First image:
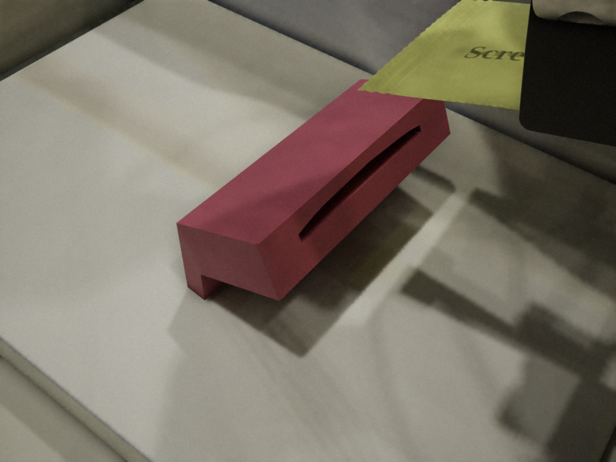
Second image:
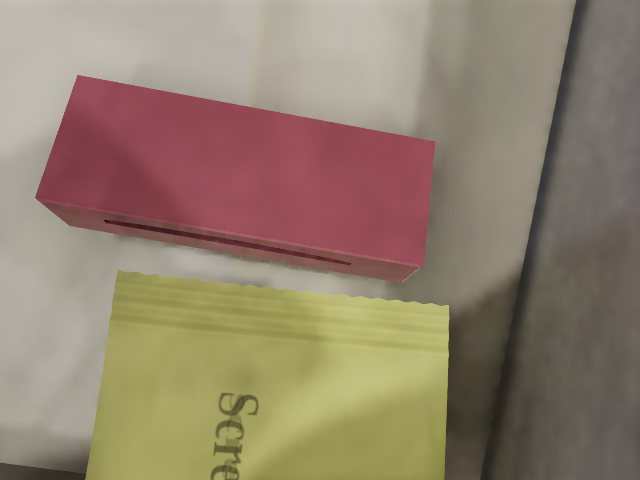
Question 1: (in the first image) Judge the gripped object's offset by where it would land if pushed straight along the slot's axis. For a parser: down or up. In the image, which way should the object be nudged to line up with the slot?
down
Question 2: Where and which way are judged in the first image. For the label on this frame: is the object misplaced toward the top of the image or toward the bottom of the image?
Top
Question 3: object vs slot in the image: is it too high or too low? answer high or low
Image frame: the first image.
high
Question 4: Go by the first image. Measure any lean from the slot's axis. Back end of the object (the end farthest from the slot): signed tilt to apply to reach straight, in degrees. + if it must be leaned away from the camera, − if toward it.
-8°
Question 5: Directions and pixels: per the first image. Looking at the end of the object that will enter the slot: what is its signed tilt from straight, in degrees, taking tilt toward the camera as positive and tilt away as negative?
8°
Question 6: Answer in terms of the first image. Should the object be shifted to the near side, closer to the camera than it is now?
No
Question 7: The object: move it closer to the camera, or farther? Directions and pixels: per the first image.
Farther
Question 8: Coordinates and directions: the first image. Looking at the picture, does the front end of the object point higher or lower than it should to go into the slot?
higher
